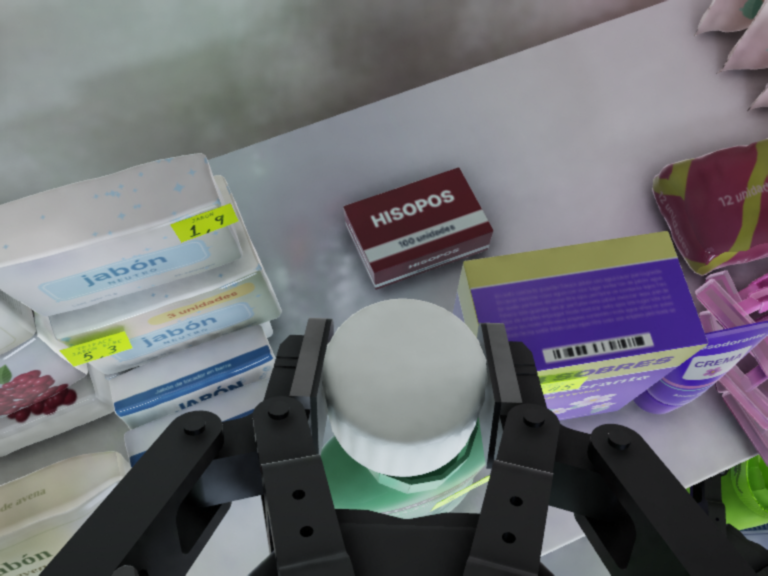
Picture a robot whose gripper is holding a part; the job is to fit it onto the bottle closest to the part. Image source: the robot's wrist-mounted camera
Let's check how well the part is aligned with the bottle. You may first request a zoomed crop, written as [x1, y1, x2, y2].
[240, 260, 530, 550]
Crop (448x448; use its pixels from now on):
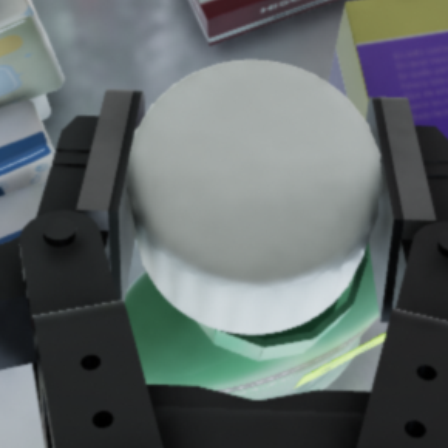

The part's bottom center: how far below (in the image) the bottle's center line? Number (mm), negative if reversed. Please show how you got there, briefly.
Bottom at (250, 226), bottle at (271, 248)
Gap along the axis ≈ 5.5 mm
Pushed straight on, it lands at (249, 231)
Its miss has a component of 17.0 px toward the top of the picture
Scale that way ≈ 5.12 px/mm
Offset = 17.0 / 5.12 = 3.3 mm
=> -3.3

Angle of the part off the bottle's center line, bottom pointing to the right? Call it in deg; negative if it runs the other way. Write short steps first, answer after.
Bottom at (250, 226)
30 mm back along its center line: (256, 174)
If it were straight, that would be at (256, 189)
The difference has a component of 0.5 px to the right
At about 6.03 px/mm, that's 0.5 / 6.03 = 0.1 mm
Its top leans asin(0.1 / 30) = 0° that way
=> 0

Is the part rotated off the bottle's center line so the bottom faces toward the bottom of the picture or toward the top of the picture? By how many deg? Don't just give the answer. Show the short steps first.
Bottom at (250, 226)
30 mm back along its center line: (256, 174)
If it were straight, that would be at (256, 189)
The difference has a component of 14.5 px toward the top of the picture
At about 5.9 px/mm, that's 14.5 / 5.9 = 2.5 mm
Its top leans asin(2.5 / 30) = 5° that way, so its bottom points toward the bottom of the picture
=> Down, 5°
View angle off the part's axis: 16°
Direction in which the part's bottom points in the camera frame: [-0.01, 0.43, 0.90]
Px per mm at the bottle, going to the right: 5.1
